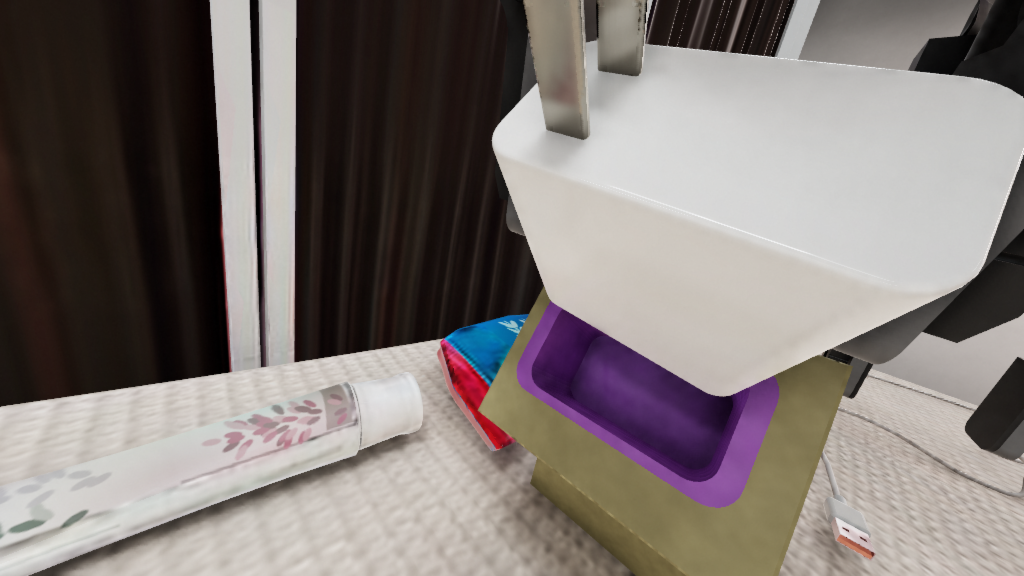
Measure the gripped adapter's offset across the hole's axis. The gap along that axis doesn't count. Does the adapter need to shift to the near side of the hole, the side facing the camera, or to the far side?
near
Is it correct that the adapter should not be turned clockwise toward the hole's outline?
Yes
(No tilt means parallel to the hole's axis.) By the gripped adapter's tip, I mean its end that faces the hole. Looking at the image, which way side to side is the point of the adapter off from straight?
Left
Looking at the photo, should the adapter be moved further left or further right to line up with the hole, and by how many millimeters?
Further left, 15 mm
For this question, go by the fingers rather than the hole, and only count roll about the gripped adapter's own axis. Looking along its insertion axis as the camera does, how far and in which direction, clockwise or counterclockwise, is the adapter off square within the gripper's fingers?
It's 6° clockwise off square in the fingers.
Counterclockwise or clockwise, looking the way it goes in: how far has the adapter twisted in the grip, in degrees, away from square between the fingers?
clockwise, 6 degrees
